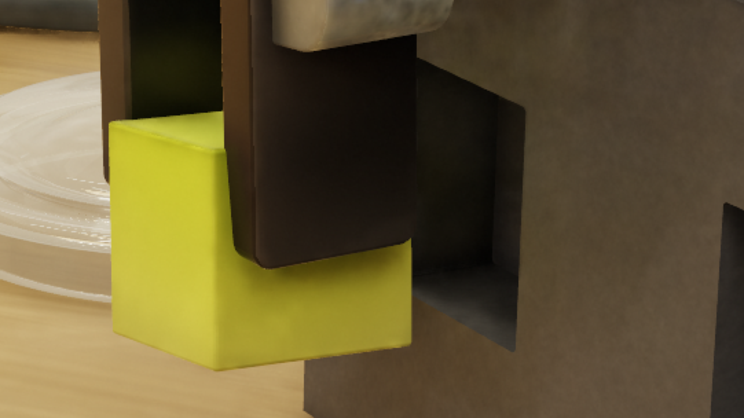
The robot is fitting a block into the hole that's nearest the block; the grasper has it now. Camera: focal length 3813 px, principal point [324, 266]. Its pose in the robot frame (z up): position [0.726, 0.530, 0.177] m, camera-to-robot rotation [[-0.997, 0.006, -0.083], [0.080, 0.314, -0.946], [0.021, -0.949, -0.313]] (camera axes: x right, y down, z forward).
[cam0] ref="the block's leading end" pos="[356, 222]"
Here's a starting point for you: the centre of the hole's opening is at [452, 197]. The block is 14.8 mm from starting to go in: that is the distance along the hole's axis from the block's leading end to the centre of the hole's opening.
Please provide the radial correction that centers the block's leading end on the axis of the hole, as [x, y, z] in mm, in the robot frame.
[0.9, -2.0, 0.4]

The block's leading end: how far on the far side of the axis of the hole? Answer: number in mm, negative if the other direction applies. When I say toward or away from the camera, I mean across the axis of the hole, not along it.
-1.9

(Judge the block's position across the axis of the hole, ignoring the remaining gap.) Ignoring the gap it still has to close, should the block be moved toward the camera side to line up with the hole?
No

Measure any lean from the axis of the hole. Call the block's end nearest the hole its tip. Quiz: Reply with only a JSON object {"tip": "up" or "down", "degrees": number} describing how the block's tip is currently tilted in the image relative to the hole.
{"tip": "down", "degrees": 2}

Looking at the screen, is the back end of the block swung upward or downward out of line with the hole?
upward

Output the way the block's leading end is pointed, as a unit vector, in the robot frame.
[-0.90, -0.44, -0.04]

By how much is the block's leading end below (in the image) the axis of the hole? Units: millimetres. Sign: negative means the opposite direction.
1.2

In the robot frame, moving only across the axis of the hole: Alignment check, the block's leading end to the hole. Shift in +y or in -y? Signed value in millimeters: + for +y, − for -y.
-2.0

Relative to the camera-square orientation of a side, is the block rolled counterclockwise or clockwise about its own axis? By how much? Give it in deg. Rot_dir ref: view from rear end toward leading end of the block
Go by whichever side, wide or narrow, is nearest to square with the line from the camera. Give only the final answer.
12° clockwise

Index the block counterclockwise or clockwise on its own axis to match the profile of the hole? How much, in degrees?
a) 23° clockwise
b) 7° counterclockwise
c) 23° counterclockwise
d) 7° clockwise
d

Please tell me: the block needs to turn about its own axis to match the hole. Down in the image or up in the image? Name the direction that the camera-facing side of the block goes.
Down

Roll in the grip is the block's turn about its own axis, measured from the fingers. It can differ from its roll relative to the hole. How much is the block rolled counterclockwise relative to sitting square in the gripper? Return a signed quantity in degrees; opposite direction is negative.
6

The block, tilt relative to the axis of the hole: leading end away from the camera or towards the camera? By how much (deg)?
1° away
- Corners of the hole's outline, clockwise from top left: [392, 45], [526, 108], [515, 354], [384, 279]
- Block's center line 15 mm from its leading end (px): [246, 234]
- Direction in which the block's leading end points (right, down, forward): [0.86, -0.10, 0.50]
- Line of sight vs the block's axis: 59°
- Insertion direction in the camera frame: [0.87, -0.14, 0.48]
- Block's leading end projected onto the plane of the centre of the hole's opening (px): [462, 205]
